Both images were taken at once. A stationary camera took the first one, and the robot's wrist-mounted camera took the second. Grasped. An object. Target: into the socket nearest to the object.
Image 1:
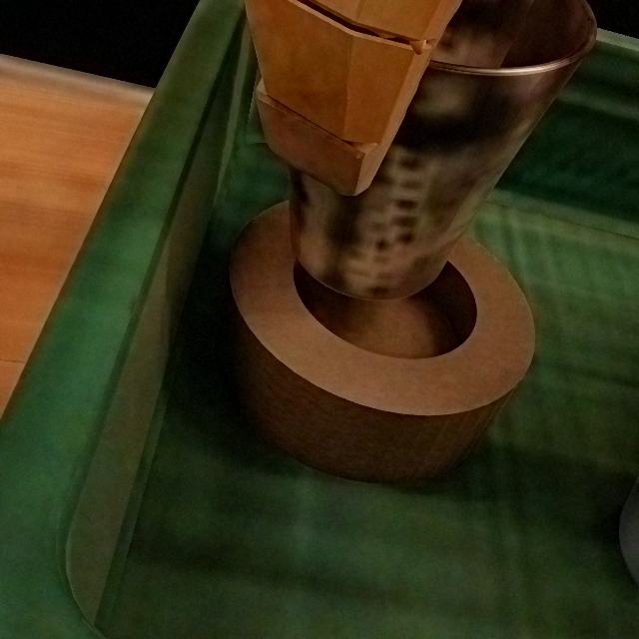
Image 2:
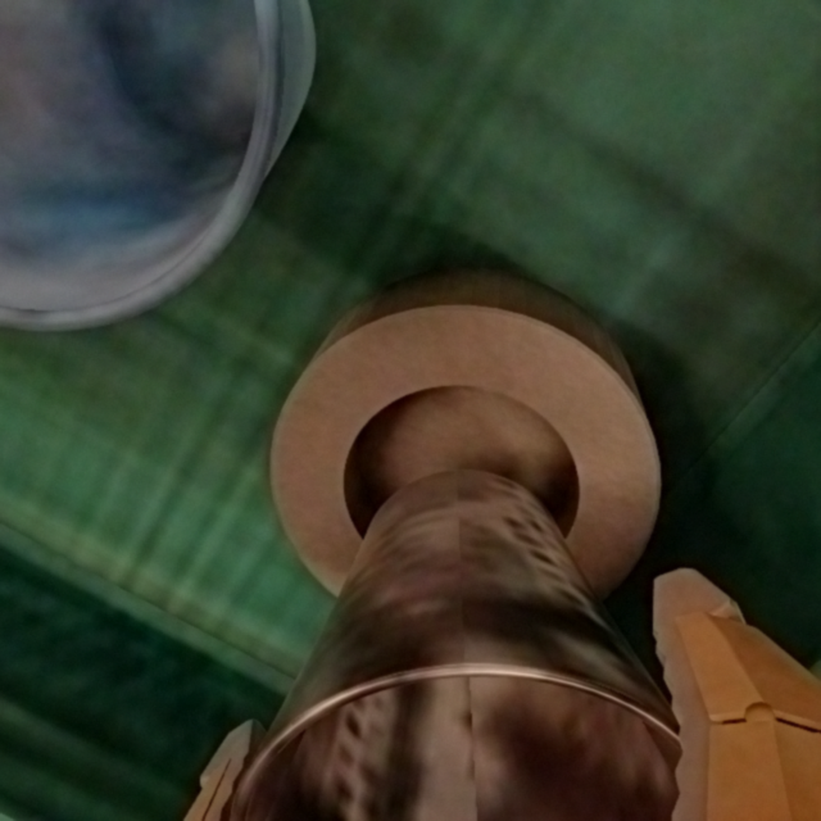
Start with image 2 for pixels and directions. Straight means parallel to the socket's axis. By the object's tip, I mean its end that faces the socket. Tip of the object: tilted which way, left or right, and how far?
5.3° to the left
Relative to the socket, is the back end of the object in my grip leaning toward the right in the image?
Yes
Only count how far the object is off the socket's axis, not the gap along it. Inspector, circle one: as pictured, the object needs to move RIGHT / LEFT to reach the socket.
Left
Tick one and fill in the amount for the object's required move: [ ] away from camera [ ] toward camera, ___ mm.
Toward camera, 12.5 mm
